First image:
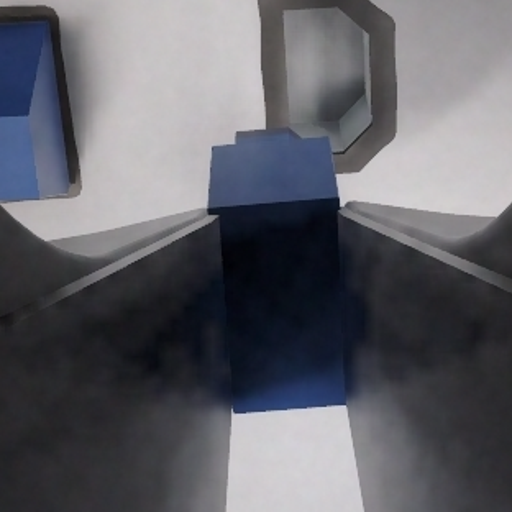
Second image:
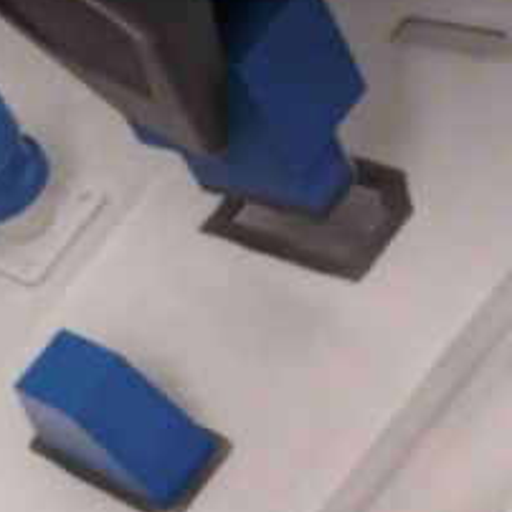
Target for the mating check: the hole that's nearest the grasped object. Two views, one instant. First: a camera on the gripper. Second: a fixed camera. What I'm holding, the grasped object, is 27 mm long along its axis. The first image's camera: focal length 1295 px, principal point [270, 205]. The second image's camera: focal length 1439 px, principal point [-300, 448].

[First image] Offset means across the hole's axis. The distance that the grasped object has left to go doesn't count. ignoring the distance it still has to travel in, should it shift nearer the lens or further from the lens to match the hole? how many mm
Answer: nearer the lens, 7 mm
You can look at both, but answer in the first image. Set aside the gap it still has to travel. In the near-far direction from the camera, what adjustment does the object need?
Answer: Move it nearer the camera.
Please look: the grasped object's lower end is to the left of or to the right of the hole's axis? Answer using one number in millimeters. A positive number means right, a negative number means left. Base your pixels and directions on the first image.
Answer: -7
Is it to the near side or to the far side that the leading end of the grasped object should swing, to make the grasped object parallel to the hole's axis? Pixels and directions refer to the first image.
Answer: near side
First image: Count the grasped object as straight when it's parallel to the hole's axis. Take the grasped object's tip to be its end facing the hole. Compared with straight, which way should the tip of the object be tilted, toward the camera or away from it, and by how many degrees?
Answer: Toward the camera, 1.9°
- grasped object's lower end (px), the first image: [278, 199]
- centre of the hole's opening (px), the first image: [328, 83]
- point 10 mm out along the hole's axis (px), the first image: [333, 111]
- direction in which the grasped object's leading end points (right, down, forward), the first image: [-0.01, -0.38, 0.93]
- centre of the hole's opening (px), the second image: [312, 206]
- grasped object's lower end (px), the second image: [282, 179]
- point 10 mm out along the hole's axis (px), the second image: [284, 155]
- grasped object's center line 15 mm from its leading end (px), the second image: [230, 87]
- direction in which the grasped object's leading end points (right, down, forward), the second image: [0.60, 0.52, 0.60]
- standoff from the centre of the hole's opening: 16 mm
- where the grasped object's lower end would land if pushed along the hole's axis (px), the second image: [330, 266]
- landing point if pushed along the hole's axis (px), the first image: [277, 144]
